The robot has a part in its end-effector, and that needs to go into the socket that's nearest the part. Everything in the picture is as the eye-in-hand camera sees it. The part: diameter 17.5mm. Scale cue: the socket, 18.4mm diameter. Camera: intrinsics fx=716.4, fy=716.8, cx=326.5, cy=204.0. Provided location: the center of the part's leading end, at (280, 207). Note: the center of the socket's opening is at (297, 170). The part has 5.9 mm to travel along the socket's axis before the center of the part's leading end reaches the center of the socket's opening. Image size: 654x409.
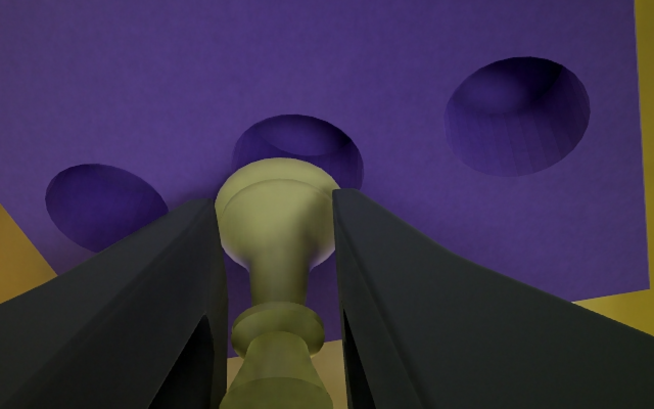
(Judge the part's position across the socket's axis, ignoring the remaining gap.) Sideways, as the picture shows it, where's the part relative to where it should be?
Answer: Too far left
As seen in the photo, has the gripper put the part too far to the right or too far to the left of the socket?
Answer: It has put it too far to the left.
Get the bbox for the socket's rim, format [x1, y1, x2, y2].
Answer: [231, 114, 363, 219]
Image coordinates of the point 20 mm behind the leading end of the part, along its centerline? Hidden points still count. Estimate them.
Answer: (282, 322)
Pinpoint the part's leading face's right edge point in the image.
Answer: (345, 212)
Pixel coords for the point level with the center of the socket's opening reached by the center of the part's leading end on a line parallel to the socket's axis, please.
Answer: (285, 180)
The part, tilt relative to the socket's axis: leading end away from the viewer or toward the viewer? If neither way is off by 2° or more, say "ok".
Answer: ok
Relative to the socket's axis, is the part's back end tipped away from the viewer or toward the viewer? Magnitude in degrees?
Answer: Toward, 1°
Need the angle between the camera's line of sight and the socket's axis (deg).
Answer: 38°
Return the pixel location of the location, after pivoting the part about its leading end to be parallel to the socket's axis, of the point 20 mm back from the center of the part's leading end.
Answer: (262, 323)
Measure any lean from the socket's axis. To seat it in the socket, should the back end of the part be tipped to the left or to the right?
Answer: left
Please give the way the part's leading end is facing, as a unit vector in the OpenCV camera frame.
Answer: [-0.06, -0.64, 0.76]
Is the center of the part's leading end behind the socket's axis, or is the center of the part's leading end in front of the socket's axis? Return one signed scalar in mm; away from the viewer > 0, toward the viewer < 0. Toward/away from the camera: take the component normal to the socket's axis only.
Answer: 2.1
